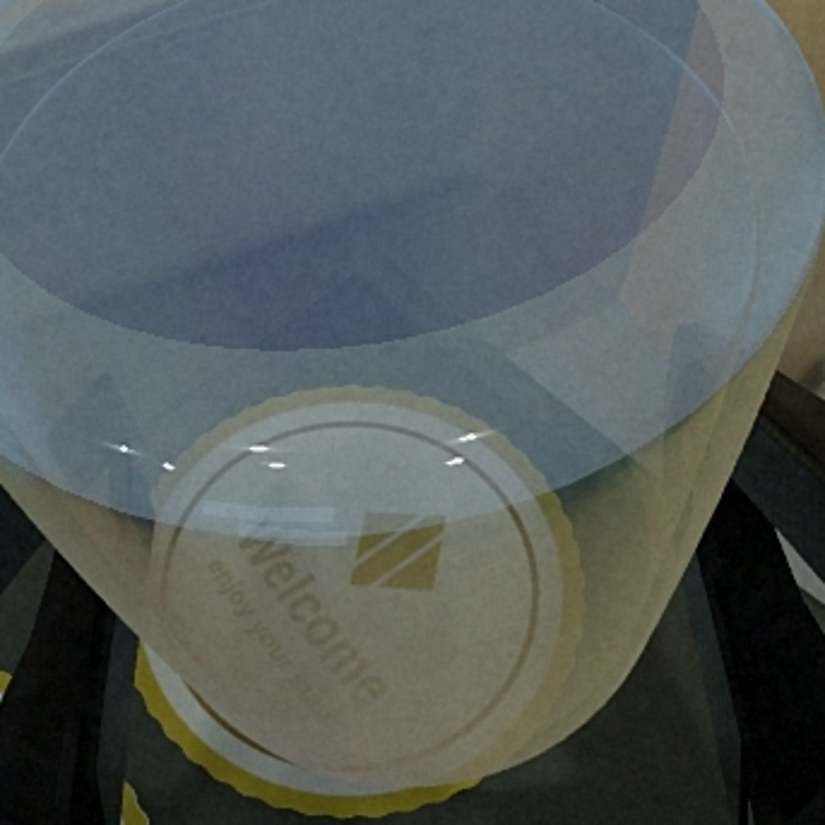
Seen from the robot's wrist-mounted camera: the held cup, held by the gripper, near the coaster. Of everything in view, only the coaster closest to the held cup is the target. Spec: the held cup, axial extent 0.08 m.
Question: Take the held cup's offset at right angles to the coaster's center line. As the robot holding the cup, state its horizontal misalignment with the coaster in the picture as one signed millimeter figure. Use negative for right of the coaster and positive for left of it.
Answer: -11 mm
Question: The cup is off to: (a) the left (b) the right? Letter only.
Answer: b
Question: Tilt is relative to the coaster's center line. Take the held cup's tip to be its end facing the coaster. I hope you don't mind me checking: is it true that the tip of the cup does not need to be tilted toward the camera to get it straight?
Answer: Yes
